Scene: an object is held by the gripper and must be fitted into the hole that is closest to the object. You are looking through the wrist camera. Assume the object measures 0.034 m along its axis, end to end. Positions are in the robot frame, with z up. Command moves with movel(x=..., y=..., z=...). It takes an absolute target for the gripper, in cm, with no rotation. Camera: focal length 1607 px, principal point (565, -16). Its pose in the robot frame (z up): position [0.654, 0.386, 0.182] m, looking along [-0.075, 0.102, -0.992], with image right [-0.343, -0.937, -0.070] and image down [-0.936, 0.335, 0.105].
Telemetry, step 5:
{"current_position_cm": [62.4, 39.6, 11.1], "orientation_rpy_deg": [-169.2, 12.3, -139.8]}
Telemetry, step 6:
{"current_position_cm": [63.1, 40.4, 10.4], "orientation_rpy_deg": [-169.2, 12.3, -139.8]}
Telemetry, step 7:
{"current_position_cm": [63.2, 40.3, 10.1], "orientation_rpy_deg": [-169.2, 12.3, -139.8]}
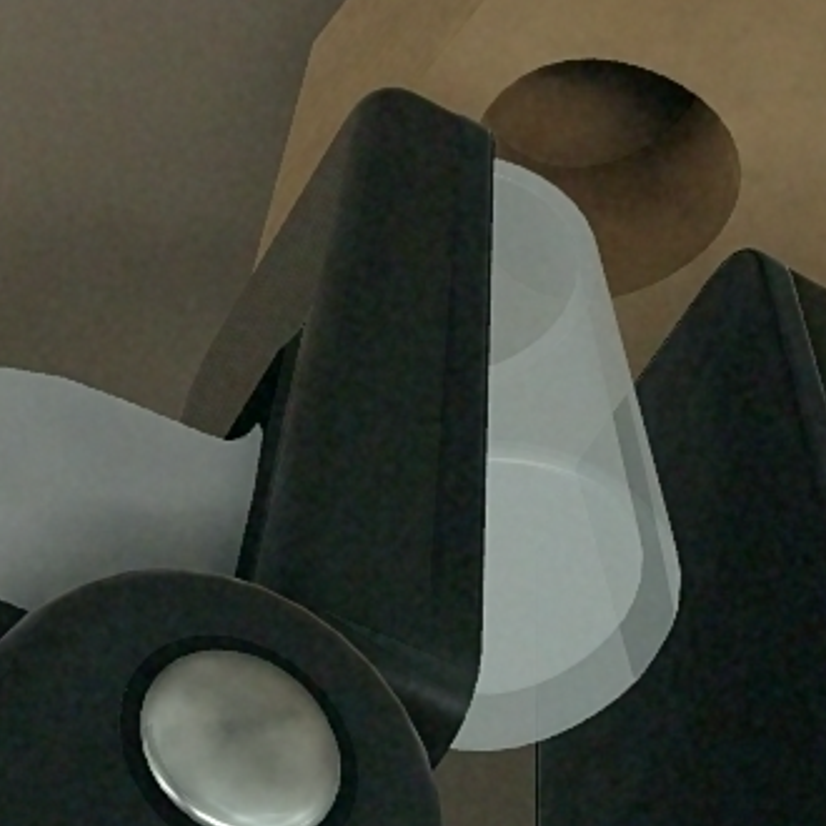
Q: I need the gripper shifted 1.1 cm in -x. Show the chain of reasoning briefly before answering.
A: Now at [63.2, 40.3, 10.1]
Move by [-1.1, 0.0, 0.0]
x: 63.2 - 1.1 = 62.1
y: 40.3 + 0.0 = 40.3
z: 10.1 + 0.0 = 10.1
=> movel(x=62.1, y=40.3, z=10.1)
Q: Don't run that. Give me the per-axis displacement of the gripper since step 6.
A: [0.1, -0.1, -0.3]
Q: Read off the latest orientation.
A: [-169.2, 12.3, -139.8]
